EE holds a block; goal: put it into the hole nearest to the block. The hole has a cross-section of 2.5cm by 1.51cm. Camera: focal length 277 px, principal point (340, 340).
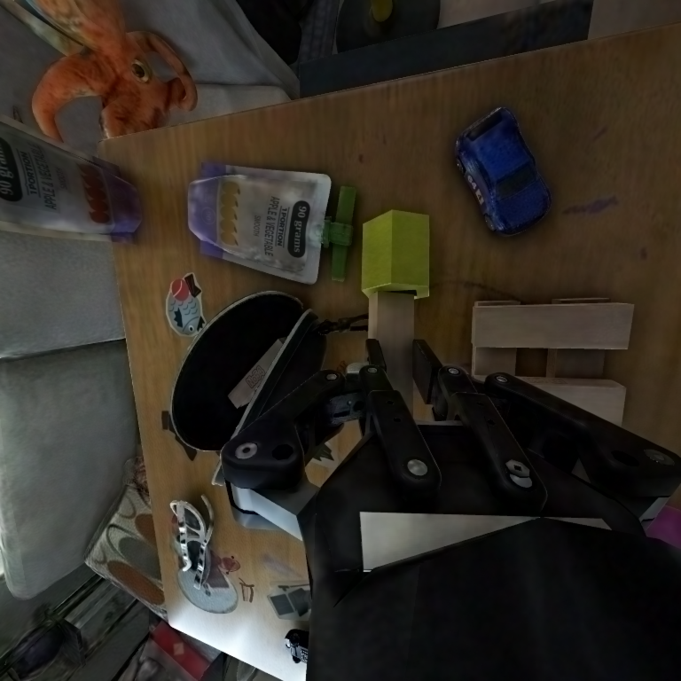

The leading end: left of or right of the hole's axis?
left
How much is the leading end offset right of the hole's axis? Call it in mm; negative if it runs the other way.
-3.0
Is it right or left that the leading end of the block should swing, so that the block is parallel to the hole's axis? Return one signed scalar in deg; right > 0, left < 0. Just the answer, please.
0
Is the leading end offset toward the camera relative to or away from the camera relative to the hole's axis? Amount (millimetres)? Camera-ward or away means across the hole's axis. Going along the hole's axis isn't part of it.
Unclear from this view: probably between 5.0 mm toward and 5.0 mm away. I'd look again from closer, or from another side.
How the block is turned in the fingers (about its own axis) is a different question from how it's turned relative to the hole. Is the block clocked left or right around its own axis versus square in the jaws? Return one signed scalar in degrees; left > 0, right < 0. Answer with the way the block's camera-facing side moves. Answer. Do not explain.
-16
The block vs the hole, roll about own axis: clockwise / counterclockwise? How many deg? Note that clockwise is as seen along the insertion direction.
clockwise, 34°
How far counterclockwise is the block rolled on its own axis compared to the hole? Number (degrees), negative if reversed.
-34
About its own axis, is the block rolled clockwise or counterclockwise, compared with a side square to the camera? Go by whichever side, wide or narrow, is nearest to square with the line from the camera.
clockwise
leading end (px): (391, 295)
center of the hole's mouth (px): (396, 293)
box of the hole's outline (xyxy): [374, 289, 417, 297]
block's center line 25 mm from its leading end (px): (390, 335)
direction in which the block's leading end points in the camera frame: [0.02, -1.00, 0.06]
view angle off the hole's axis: 76°
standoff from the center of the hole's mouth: 1.4 mm
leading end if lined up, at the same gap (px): (396, 295)
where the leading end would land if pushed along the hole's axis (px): (391, 292)
